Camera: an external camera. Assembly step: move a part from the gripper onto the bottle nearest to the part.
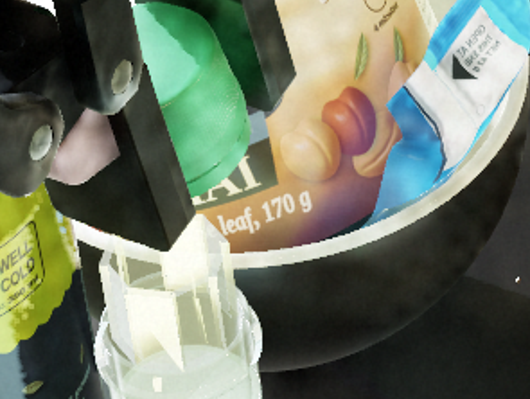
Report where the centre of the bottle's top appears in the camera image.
(163, 253)
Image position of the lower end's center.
(174, 145)
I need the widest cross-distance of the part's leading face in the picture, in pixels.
160 px
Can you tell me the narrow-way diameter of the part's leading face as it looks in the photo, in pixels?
110 px
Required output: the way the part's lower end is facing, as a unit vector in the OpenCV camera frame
[0.27, 0.66, 0.71]
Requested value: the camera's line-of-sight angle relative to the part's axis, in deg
46°
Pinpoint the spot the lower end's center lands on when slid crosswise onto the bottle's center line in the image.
(150, 171)
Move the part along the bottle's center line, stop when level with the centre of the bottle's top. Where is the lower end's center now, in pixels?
(187, 227)
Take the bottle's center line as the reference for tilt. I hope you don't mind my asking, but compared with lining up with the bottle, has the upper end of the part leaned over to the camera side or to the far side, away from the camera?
Camera side
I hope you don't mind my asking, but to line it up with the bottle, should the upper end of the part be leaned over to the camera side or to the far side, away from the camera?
Far side
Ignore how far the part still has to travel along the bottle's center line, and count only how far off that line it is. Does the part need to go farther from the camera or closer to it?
Closer to the camera, by 5.0 mm.
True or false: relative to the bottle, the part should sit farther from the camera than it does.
False
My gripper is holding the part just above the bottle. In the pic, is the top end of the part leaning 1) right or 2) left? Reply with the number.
2
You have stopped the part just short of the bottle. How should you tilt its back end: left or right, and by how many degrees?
Right, 11°
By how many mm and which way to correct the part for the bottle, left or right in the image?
4.2 mm left
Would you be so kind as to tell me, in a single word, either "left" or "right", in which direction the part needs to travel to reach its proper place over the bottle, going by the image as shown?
left
